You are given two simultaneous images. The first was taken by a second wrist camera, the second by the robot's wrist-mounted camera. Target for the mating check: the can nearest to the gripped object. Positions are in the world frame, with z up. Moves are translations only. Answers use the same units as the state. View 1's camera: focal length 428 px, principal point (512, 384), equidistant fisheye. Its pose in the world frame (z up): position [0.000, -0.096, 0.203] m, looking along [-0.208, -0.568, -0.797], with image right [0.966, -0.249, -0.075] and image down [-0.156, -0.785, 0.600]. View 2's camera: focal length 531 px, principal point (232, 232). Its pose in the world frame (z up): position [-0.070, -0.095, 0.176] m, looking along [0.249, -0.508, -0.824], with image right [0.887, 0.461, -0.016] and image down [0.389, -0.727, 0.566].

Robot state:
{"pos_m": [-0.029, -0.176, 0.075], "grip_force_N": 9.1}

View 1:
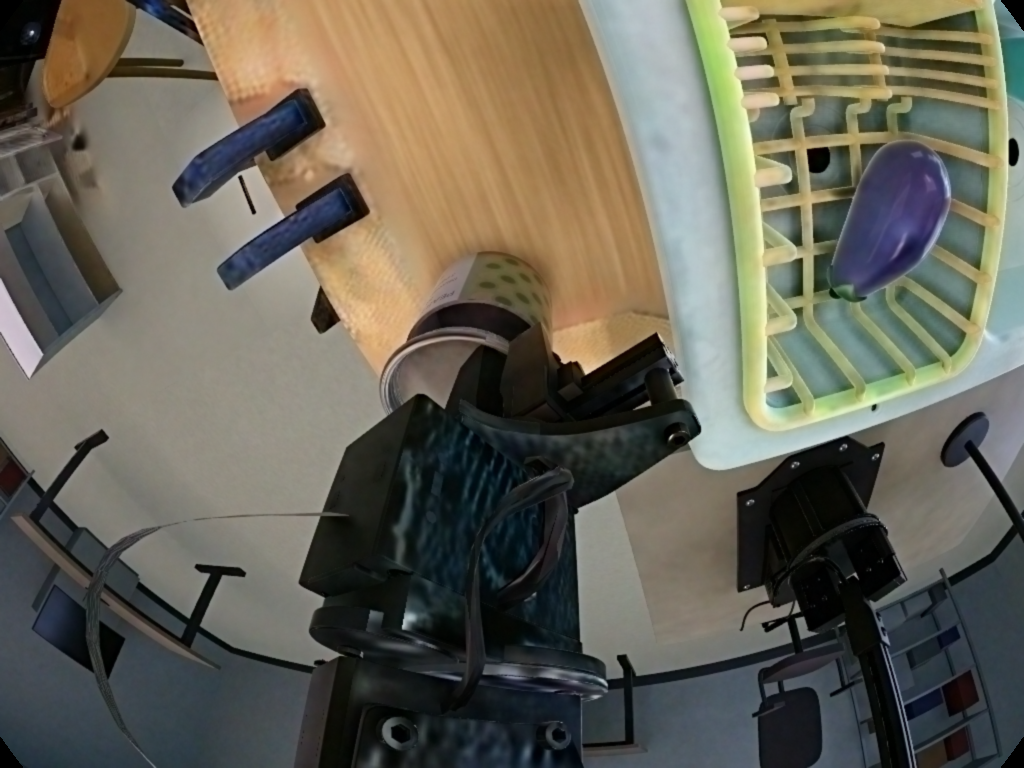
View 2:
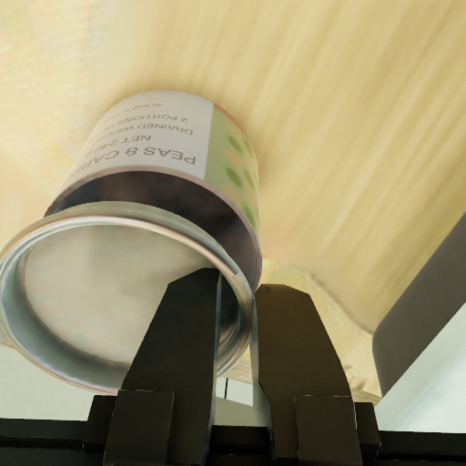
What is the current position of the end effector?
[-0.029, -0.176, 0.075]
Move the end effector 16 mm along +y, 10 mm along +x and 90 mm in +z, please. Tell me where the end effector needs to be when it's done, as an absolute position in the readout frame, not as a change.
[-0.019, -0.160, 0.165]
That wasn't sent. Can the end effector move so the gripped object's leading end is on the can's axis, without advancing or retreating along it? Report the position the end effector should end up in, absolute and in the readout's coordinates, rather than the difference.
[-0.026, -0.175, 0.075]
